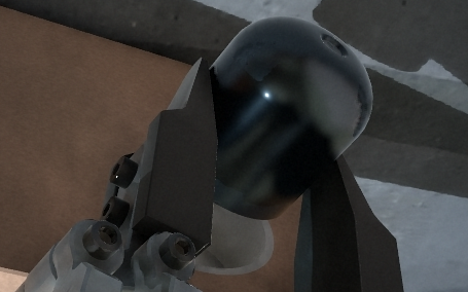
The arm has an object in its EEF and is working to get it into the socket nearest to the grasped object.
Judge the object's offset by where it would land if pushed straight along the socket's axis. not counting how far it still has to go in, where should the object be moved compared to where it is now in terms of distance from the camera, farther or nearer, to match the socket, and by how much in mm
nearer, 4.7 mm
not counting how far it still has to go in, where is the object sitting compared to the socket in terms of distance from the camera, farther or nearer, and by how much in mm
farther, 4.7 mm
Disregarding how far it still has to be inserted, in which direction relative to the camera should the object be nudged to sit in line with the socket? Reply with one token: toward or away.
toward
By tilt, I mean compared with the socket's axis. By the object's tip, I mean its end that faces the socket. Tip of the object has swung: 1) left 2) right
1
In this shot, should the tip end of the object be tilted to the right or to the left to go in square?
It should be tilted to the right.
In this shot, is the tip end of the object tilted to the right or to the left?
It's tilted to the left.
